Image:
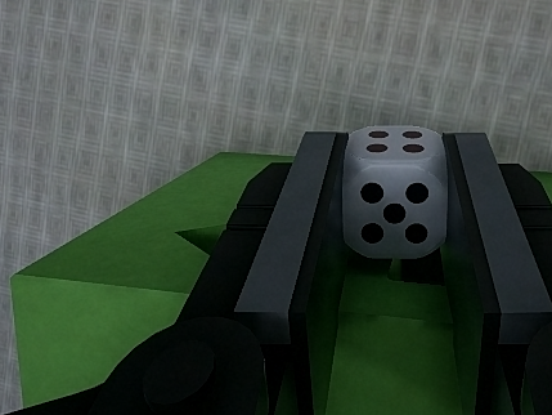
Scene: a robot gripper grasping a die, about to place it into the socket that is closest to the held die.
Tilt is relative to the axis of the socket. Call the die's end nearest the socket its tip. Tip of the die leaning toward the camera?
No

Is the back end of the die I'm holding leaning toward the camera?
Yes.

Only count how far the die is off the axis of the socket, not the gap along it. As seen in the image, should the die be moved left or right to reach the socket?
Right

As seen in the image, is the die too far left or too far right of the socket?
Too far left

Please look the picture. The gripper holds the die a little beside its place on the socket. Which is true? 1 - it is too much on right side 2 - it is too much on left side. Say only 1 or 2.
2

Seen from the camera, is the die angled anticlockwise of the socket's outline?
Yes
